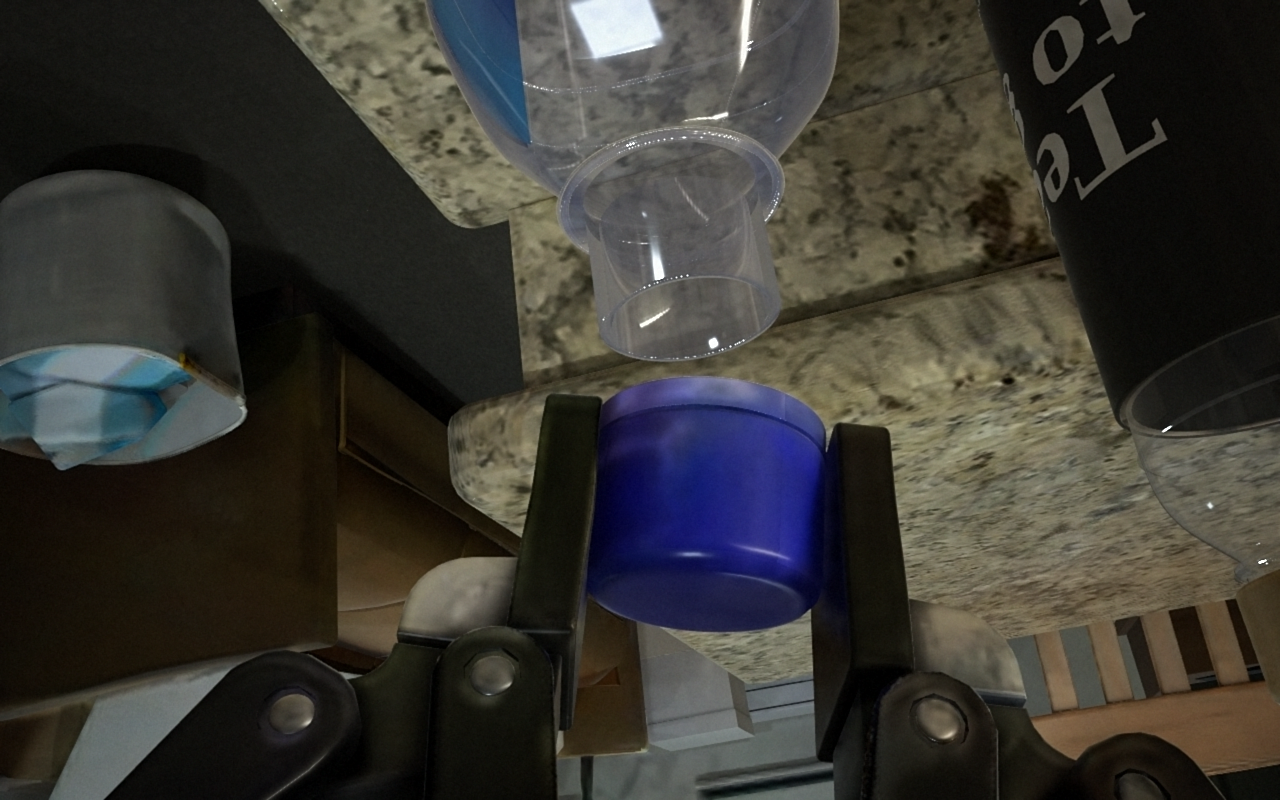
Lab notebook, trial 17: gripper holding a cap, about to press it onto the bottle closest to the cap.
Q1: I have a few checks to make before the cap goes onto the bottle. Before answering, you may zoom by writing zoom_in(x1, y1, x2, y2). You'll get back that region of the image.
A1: zoom_in(410, 180, 970, 740)
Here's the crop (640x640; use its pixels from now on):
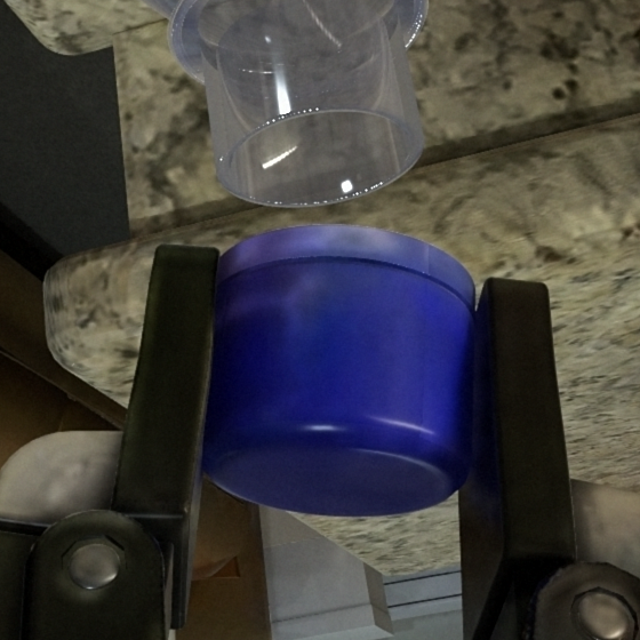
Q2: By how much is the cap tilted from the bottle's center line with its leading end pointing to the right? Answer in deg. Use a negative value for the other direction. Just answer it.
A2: 11
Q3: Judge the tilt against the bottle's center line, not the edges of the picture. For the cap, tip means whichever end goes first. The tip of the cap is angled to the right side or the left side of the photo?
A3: It is angled to the right side.
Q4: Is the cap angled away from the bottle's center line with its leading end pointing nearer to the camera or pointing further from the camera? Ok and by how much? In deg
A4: further, 5°
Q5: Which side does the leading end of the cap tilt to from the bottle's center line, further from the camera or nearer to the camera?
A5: further
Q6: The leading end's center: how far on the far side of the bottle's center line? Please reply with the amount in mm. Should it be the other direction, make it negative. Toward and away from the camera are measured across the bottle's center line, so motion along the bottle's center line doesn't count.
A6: 1.8
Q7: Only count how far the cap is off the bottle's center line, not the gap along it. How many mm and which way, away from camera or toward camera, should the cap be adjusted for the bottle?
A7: 1.8 mm toward the camera.
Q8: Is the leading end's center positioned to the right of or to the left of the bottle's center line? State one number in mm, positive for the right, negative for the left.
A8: 0.0
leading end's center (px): (341, 288)
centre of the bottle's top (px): (320, 159)
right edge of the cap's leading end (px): (475, 290)
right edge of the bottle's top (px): (425, 141)
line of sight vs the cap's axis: 63°
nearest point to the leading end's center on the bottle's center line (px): (340, 282)
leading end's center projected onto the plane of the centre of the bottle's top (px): (321, 166)
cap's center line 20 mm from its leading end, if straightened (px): (369, 455)
